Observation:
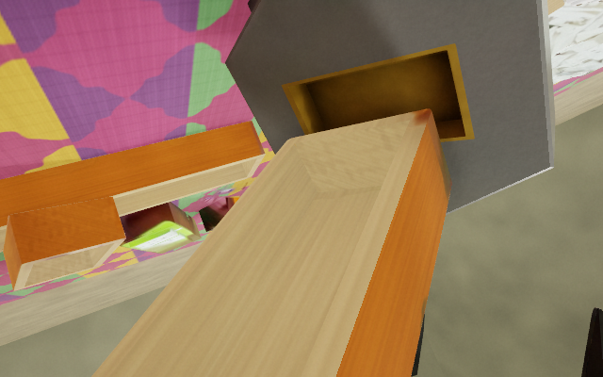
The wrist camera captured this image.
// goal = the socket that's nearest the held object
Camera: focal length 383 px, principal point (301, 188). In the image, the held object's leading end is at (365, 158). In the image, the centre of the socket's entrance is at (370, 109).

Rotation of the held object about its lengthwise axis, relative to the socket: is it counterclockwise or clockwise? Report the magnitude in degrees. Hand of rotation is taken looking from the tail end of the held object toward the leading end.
2° counterclockwise

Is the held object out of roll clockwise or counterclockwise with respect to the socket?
counterclockwise

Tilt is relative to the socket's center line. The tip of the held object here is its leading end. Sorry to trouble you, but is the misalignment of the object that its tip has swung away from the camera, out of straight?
Yes

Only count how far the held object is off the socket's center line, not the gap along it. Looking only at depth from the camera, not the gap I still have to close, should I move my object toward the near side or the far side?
Toward the near side.

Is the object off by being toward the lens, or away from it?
Away from the lens, 21.9 mm.

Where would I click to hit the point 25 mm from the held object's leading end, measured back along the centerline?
(349, 187)

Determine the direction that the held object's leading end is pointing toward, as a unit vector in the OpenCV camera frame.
[0.40, -0.60, 0.69]

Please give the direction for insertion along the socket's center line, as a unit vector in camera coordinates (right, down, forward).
[0.43, -0.66, 0.62]

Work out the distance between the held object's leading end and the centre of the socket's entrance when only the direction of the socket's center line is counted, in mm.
7.5

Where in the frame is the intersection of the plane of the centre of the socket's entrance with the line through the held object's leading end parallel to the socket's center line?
(370, 149)

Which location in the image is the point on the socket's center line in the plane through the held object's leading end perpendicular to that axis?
(365, 118)

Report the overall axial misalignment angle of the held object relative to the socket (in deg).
5
